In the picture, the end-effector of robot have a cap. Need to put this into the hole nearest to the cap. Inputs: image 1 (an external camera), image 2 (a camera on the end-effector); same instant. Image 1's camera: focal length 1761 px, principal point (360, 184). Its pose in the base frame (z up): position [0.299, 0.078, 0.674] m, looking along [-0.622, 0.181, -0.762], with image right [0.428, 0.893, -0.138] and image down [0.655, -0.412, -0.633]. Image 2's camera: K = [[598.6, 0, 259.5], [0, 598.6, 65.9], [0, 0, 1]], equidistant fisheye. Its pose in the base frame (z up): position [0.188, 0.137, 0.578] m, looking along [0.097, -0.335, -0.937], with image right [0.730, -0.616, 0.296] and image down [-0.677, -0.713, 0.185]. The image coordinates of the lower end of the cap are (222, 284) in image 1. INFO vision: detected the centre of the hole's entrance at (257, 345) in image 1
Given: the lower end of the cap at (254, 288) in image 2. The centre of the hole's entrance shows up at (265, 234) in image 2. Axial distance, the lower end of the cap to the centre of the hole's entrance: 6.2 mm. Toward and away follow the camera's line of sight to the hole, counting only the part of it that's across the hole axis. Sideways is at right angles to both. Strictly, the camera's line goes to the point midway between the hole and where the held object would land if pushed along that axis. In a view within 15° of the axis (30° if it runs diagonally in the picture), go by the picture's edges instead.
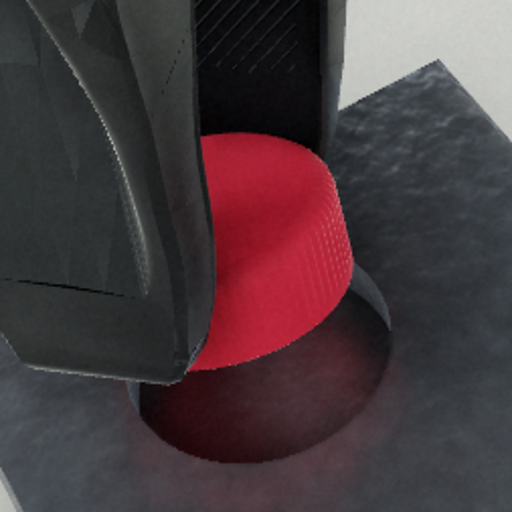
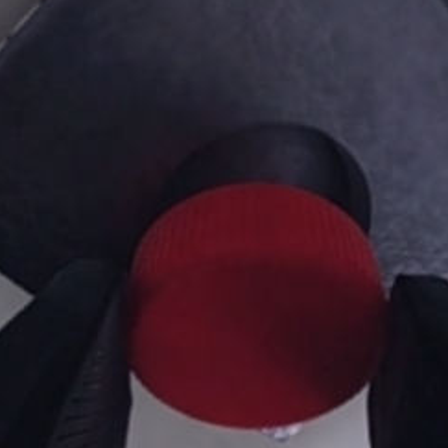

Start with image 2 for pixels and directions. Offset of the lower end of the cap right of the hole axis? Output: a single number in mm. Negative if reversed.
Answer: -4.8
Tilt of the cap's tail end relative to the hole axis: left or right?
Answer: left
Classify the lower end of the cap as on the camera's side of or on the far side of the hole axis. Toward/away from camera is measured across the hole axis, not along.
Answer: far side
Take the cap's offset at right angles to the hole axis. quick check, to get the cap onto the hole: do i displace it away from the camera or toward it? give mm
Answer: toward the camera, 2.0 mm
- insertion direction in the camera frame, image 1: [0.14, 0.63, 0.76]
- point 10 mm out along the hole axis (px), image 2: (291, 271)
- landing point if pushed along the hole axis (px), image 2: (240, 264)
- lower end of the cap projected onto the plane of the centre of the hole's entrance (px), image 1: (232, 316)
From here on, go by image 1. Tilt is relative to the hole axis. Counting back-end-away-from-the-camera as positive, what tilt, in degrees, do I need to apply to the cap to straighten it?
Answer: -17 degrees
